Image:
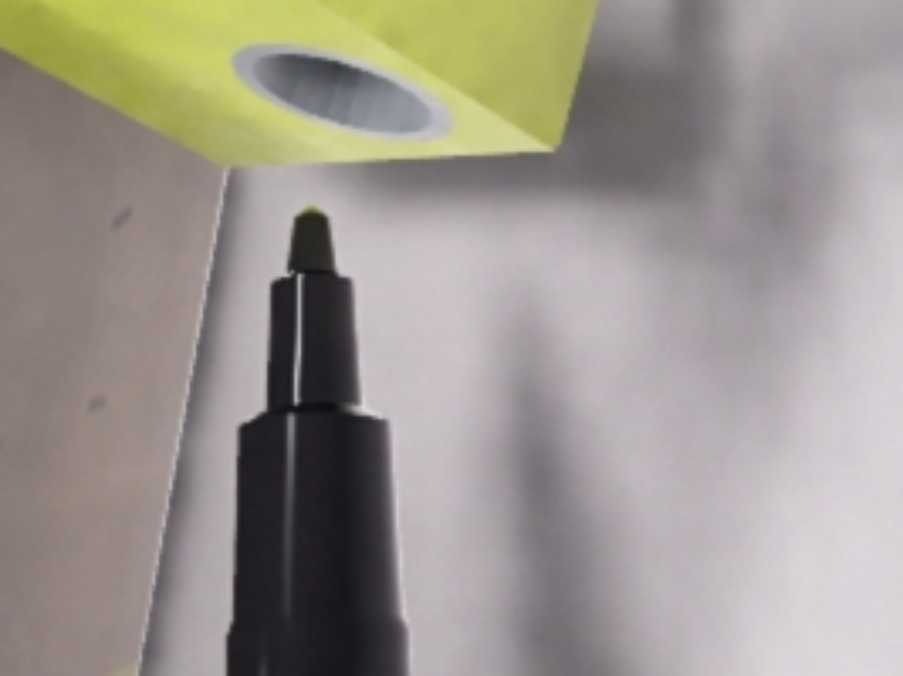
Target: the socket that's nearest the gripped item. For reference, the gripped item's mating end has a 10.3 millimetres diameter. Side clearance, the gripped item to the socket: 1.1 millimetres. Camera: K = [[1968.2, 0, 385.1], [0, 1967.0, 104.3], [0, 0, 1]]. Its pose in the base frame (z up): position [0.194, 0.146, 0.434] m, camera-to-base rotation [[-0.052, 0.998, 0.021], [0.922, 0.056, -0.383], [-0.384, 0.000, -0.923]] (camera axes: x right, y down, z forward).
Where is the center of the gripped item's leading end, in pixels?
(311, 204)
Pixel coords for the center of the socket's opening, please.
(342, 95)
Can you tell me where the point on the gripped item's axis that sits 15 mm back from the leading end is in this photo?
(315, 426)
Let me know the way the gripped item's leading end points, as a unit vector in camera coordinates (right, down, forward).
[-0.03, -0.94, 0.33]
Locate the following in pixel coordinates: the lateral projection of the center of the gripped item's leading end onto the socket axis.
(313, 188)
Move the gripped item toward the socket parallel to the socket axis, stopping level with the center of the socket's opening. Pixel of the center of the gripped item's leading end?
(339, 113)
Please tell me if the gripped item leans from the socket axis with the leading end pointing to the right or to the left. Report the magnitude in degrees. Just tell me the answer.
17° left
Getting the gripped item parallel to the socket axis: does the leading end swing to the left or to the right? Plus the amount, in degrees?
17° right
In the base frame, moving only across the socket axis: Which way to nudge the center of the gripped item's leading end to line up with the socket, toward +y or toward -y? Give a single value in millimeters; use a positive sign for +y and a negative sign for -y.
1.7
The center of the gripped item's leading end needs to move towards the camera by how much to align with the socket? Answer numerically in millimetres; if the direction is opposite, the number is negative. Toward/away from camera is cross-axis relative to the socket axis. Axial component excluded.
4.0
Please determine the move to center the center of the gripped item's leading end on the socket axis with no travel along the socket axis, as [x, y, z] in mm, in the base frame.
[-1.4, 1.7, 3.4]
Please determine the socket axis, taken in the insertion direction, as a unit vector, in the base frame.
[-0.91, 0.08, -0.40]
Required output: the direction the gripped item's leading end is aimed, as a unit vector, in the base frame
[-0.93, -0.21, -0.29]
